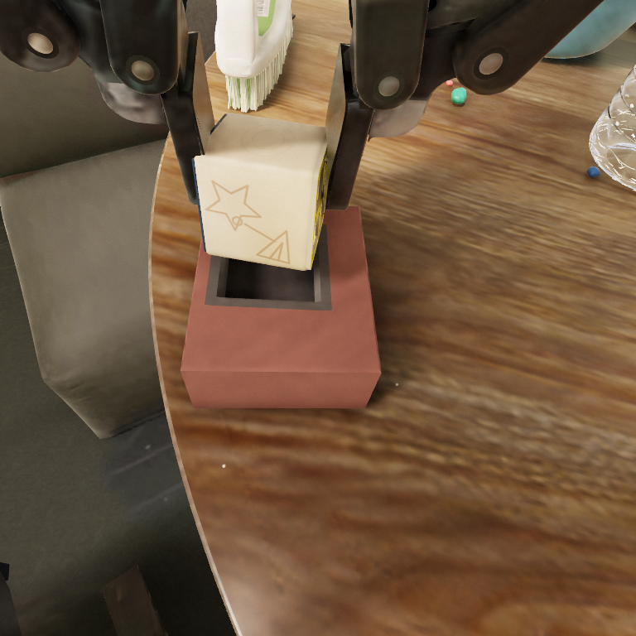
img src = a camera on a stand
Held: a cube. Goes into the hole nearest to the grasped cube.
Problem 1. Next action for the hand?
Tilt the cube's upper end 11° toward the camera, pivoting on its bottom. Turn it 11° counterclockwise, as seen from its upper end. Move the cube 1 mm right and 2 mm toward the camera. Then guide it straight in.
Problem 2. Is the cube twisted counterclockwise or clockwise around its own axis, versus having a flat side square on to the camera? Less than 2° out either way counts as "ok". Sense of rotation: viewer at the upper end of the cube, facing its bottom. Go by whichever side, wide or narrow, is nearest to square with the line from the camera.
Clockwise
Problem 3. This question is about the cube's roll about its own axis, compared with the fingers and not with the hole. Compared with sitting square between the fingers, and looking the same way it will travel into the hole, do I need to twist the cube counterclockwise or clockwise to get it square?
counterclockwise
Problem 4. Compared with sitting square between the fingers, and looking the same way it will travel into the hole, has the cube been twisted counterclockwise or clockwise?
clockwise
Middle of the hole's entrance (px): (270,261)
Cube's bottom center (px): (268,235)
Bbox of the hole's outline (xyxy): [216, 224, 321, 301]
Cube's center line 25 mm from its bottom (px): (268,156)
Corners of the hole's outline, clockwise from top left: (224,224), (317,228), (321,301), (216,299)
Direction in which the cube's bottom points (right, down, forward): [-0.09, 0.71, 0.70]
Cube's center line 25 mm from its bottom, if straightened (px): (268,166)
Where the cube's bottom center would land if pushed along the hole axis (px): (268,257)
